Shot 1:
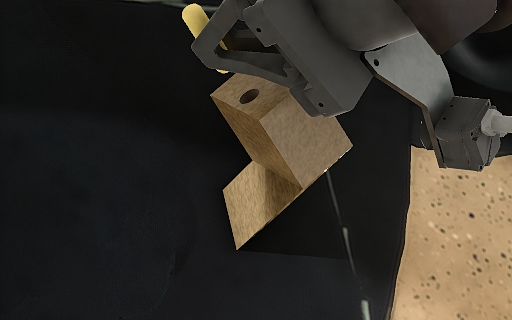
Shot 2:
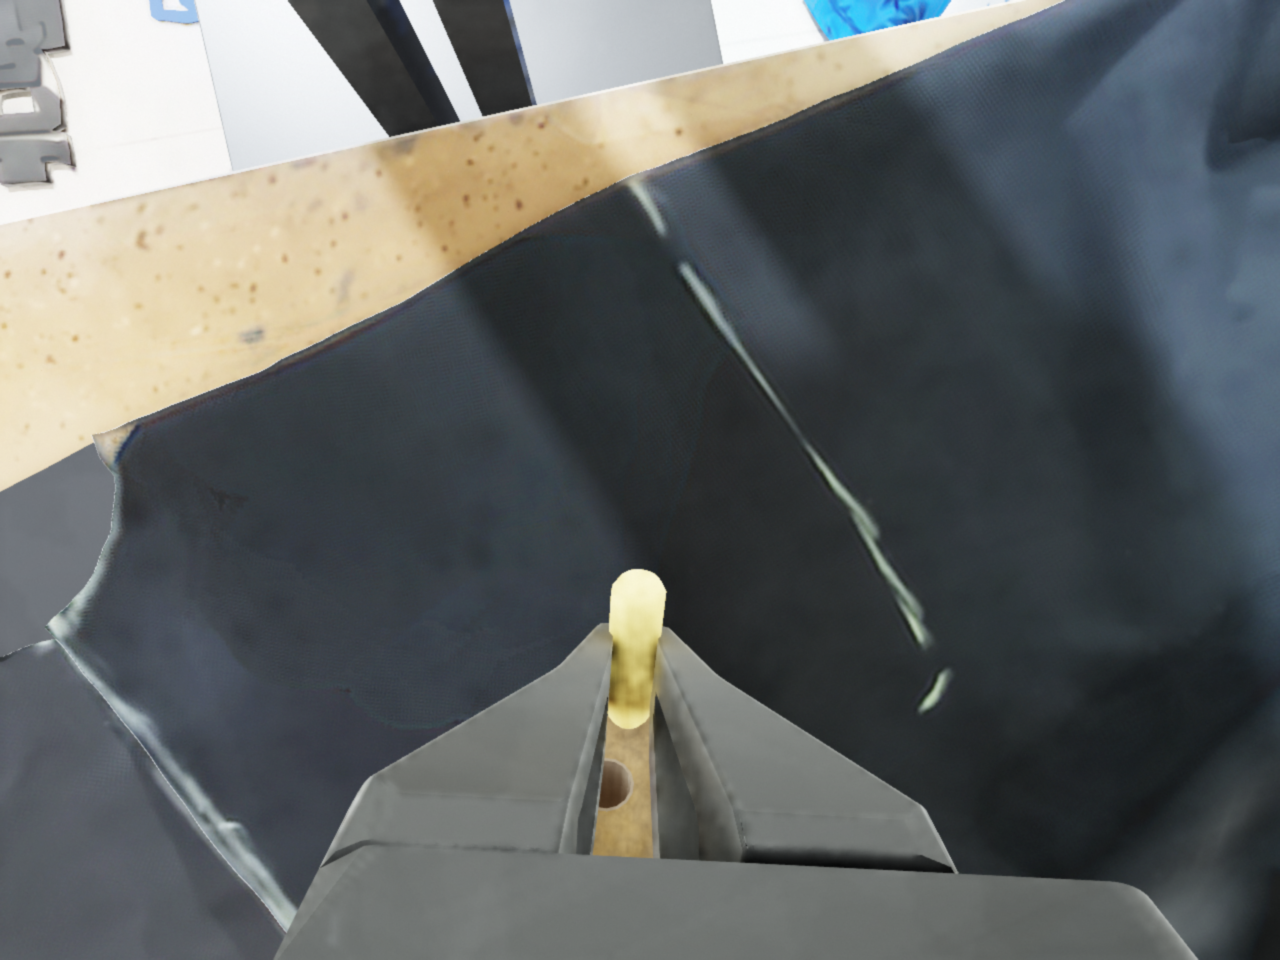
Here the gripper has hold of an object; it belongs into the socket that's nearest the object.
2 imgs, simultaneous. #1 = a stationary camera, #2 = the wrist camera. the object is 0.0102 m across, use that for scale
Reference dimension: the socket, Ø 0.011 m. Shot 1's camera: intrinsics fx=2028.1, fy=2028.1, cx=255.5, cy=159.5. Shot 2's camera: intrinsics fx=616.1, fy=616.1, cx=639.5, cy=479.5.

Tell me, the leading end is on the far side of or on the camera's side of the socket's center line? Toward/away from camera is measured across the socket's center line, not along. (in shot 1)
far side
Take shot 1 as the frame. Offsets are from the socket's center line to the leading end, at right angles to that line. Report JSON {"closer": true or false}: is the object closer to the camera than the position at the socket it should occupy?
{"closer": false}
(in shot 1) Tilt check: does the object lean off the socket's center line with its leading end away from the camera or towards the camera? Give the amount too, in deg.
towards, 1°
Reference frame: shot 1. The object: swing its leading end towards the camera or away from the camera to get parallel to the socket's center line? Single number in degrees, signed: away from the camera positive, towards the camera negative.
1
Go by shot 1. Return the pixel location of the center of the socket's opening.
x=249, y=96
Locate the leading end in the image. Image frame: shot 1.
x=228, y=69
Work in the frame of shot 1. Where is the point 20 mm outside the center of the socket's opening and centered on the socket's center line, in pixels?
x=229, y=65
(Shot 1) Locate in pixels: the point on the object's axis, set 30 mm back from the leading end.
x=198, y=22
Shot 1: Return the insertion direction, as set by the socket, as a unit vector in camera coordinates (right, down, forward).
[0.48, 0.73, 0.50]
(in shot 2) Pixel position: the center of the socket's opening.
x=605, y=783
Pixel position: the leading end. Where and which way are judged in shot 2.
x=627, y=716
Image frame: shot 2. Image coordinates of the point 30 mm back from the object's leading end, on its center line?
x=636, y=616
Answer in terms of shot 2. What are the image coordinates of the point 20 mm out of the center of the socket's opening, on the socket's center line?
x=608, y=726
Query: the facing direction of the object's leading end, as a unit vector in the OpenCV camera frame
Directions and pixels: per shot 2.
[-0.07, 0.85, 0.52]
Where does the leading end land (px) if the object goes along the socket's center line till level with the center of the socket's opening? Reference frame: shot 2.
x=625, y=757
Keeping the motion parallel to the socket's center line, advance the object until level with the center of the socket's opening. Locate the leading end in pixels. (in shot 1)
x=242, y=91
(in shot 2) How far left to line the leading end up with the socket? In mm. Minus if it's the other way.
4
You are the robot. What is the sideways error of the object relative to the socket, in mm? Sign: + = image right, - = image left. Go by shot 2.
+4 mm
